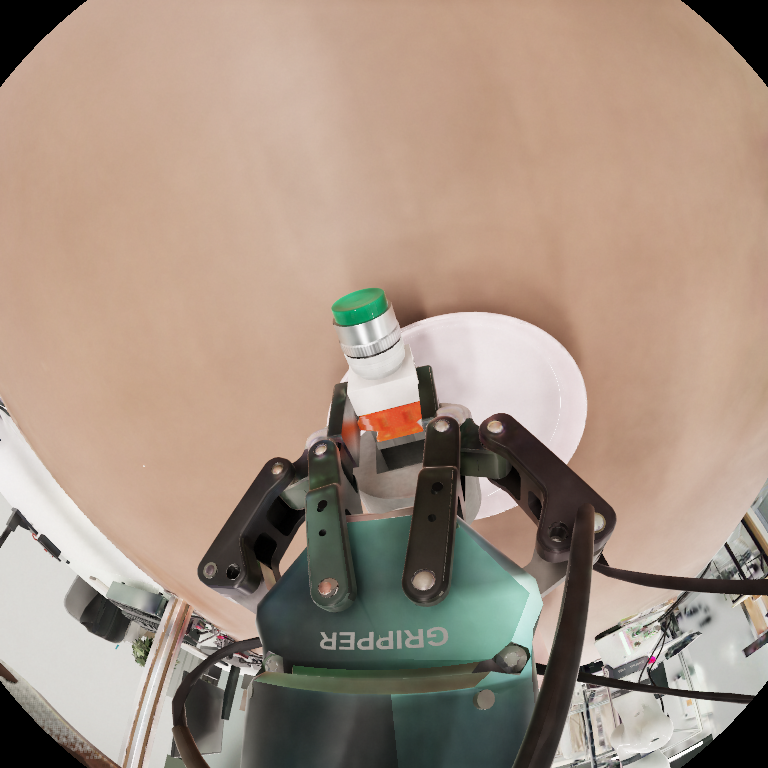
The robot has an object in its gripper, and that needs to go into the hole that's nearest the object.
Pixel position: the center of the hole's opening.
(406, 447)

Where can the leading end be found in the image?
(404, 437)

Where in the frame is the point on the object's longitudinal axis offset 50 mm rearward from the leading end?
(378, 362)

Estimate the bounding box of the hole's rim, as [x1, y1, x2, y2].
[375, 423, 443, 474]

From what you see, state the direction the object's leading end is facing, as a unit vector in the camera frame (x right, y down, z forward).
[0.27, 0.78, 0.56]

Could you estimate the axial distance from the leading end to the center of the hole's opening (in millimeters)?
3.5 mm

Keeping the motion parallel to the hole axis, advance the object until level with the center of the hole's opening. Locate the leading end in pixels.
(406, 441)

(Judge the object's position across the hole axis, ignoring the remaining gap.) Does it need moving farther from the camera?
No.

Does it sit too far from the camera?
Yes.

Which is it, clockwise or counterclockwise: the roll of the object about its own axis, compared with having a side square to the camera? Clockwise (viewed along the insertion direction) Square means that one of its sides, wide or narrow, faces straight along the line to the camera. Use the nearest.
clockwise

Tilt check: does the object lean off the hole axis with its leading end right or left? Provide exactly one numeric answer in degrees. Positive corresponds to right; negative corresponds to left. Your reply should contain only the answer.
0

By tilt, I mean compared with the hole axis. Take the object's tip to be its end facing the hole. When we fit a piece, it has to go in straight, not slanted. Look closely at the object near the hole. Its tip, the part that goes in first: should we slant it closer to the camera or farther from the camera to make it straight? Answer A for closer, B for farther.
A

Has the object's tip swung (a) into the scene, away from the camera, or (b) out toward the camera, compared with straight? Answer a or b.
a

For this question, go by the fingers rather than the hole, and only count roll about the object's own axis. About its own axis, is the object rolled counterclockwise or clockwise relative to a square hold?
counterclockwise
